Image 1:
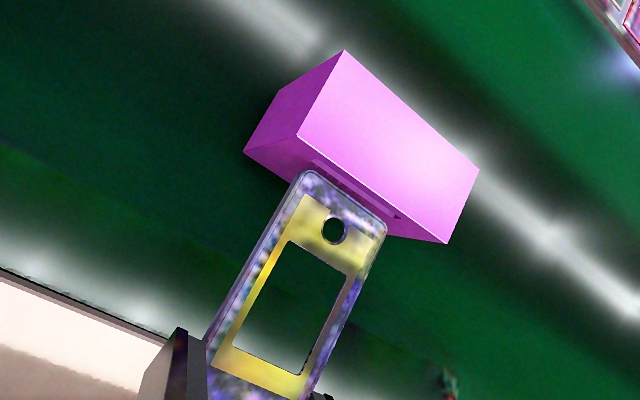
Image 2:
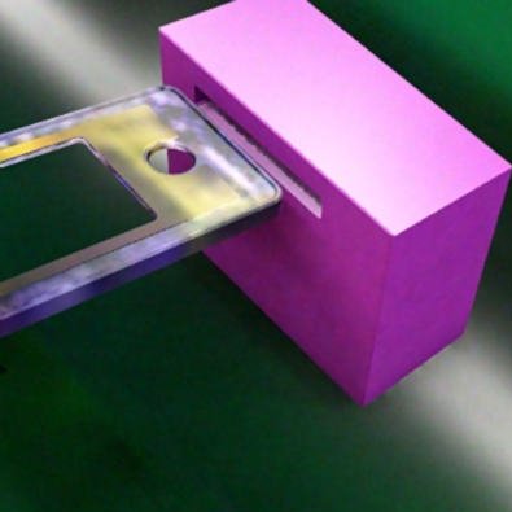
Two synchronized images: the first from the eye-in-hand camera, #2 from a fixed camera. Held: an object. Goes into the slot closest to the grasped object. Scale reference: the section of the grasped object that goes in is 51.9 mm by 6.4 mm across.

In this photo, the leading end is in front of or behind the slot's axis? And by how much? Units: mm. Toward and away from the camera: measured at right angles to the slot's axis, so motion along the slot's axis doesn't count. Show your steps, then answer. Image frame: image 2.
Image 2: leading end at [229, 145], slot at [256, 150]
Image 1: leading end at [348, 196], slot at [357, 190]
Let g be the gap along the axis, d the offset away from image 2's camera, and s the offset downward in image 2
s ≈ -4.2 mm
In image 2 it looks 5.6 mm out along the axis: 0.89 g + 0.46 d = 5.6
In image 1 it looks -2.7 mm across the axis (right is positive): -0.94 d + 0.35 s = -2.7
Solving: g = 5.6 mm, d = 1.3 mm
=> Behind, 1.3 mm
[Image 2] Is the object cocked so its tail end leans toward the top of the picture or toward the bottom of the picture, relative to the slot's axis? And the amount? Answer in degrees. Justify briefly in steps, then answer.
Leading end at [229, 145]
50 mm back along its center line: [45, 213]
If it were straight, that would be at [50, 225]
The difference has a component of 13.6 px toward the top of the picture
At about 4.5 px/mm, that's 13.6 / 4.5 = 3.0 mm
Its tail end leans asin(3.0 / 50) = 3° that way, so its leading end points toward the bottom of the picture
=> Up, 3 deg
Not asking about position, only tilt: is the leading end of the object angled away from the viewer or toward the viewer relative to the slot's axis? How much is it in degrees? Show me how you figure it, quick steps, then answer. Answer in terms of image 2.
If it were straight, the object would be seen about 64° from end-on
It's seen about 62° from end-on
Its tail end leans 64 - 62 = 2° toward the viewer, so its leading end points away from the viewer
=> Away, 2 deg
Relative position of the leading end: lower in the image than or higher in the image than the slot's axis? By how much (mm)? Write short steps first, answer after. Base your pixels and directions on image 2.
Leading end at [229, 145], slot at [256, 150]
Gap along the axis ≈ 5.6 mm
Pushed straight in, it lands at [246, 137]
Its miss has a component of 16.2 px toward the top of the picture
Scale that way ≈ 3.91 px/mm
Offset = 16.2 / 3.91 = 4.1 mm
=> Higher, 4.1 mm
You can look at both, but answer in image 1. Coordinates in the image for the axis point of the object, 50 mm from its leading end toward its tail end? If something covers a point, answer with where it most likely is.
[296, 298]
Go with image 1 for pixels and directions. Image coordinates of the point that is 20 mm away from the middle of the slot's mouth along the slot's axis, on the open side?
[338, 228]
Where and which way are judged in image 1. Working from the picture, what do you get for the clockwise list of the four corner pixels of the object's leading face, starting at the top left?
[303, 167], [310, 165], [389, 224], [381, 224]
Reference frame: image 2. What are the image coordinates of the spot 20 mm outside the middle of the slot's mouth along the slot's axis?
[191, 180]
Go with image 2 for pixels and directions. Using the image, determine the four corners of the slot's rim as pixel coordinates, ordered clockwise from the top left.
[194, 84], [322, 199], [320, 220], [194, 105]
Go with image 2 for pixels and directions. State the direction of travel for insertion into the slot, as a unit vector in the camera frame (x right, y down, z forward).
[0.67, -0.47, 0.57]
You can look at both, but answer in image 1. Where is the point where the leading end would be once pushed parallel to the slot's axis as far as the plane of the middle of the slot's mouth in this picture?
[353, 186]
